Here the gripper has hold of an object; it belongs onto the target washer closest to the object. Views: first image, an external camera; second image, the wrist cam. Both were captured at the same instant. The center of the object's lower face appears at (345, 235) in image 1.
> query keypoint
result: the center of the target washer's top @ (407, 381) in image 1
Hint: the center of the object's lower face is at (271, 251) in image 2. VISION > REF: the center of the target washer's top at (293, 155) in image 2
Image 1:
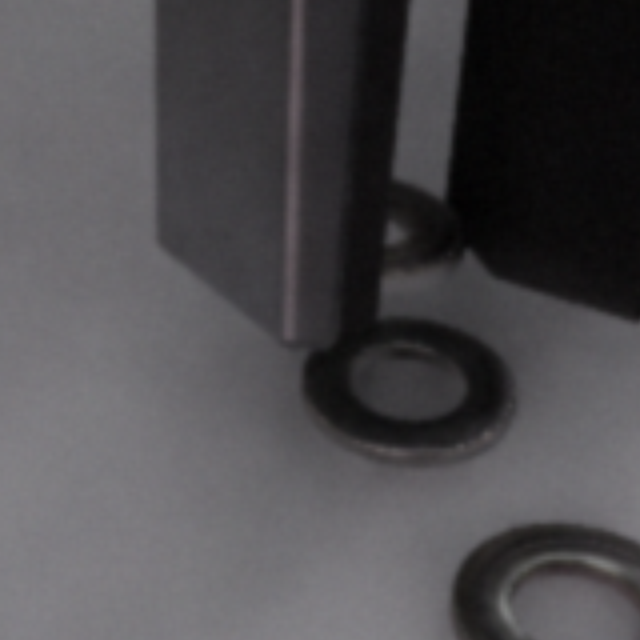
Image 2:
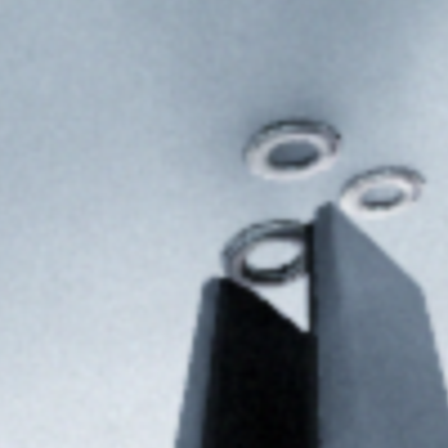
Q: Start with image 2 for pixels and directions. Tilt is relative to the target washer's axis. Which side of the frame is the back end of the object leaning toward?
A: Right

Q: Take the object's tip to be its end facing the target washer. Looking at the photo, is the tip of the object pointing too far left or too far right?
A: It's pointing too far left.

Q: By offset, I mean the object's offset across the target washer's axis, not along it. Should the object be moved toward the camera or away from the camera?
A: toward the camera

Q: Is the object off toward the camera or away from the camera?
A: away from the camera

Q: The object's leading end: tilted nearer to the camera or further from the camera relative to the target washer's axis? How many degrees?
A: 10° further

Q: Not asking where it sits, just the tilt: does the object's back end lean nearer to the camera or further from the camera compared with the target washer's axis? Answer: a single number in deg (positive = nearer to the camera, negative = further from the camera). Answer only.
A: 10

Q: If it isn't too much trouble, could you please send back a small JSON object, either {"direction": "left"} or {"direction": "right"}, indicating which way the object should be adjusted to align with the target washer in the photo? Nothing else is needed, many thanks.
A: {"direction": "right"}

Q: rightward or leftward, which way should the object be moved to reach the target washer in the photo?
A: rightward
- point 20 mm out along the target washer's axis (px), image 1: (437, 211)
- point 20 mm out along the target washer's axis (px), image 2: (307, 245)
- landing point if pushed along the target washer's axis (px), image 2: (261, 169)
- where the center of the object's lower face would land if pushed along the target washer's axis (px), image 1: (325, 389)

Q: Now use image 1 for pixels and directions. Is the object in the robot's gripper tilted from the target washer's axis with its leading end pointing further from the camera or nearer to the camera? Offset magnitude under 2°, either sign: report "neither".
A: nearer

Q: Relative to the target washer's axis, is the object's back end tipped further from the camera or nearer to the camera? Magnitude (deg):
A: 10° further
